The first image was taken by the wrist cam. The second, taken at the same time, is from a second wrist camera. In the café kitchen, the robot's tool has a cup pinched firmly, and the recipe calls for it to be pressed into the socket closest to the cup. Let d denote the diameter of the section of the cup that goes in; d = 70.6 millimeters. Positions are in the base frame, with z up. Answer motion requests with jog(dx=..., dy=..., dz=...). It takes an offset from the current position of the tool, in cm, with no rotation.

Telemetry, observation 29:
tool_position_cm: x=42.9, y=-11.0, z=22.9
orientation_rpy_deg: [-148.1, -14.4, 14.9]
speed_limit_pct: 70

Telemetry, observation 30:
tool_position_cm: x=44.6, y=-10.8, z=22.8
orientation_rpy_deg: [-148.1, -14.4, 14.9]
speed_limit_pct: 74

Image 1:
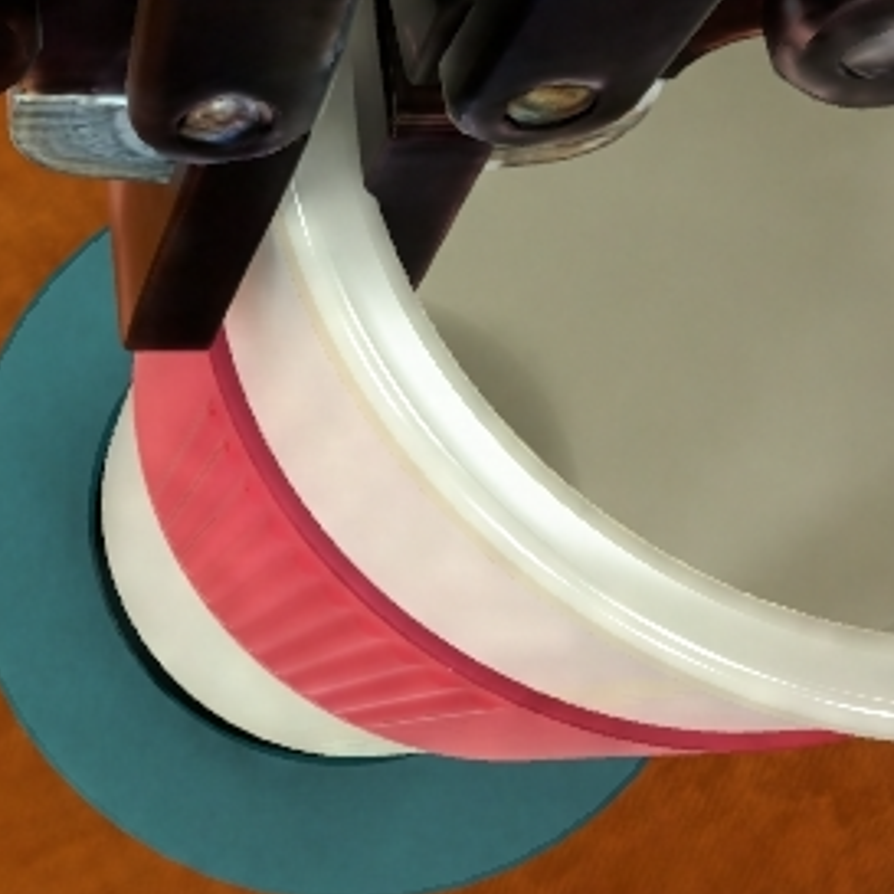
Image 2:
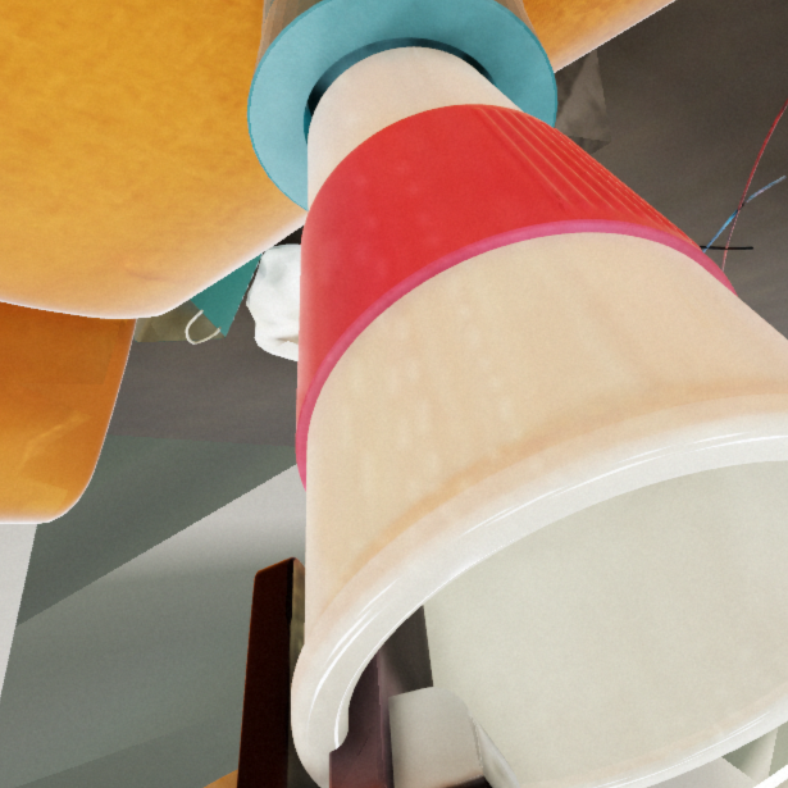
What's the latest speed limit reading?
74%
